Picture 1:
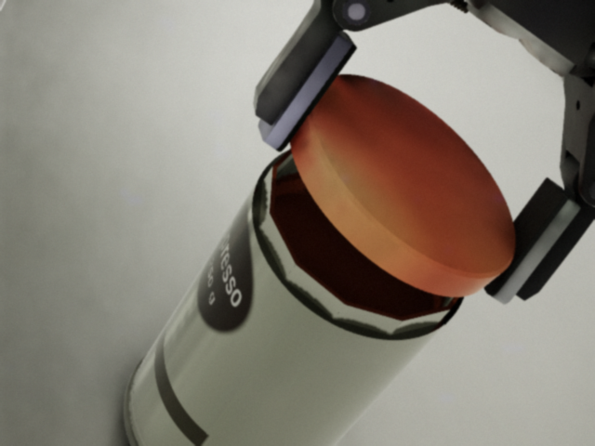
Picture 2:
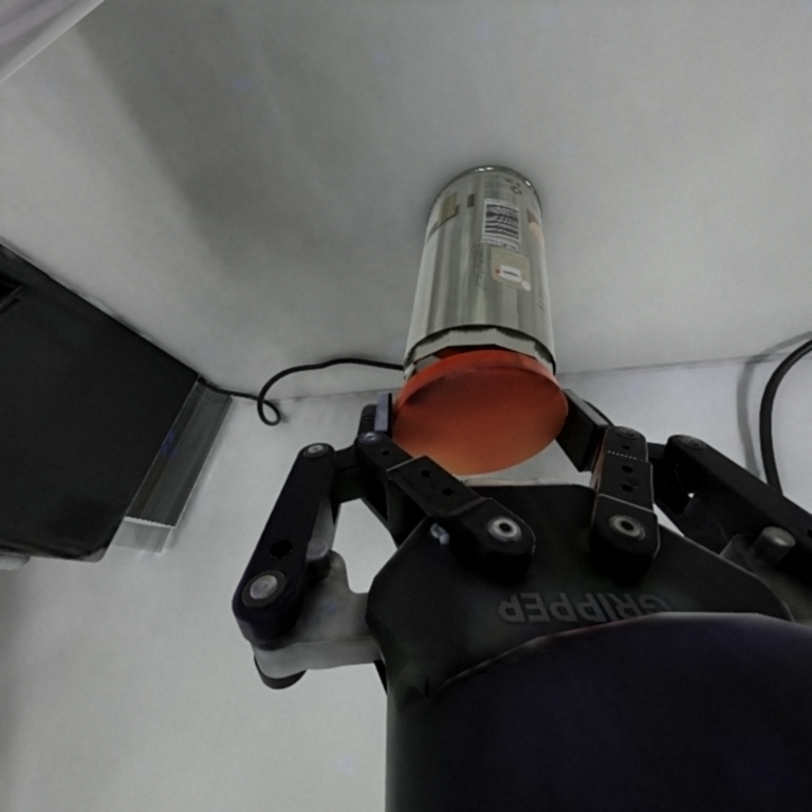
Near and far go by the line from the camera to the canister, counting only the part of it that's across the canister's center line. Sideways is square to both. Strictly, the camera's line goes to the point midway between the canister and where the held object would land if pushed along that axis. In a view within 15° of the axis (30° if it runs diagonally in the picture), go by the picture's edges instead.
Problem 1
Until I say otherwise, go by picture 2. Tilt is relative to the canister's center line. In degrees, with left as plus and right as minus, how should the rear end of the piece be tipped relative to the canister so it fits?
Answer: +12°
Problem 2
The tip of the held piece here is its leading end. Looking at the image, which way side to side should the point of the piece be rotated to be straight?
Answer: Right
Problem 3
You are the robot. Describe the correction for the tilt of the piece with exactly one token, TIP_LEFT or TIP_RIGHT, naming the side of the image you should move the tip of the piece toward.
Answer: TIP_RIGHT
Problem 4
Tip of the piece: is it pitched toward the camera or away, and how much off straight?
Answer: Away, 11°
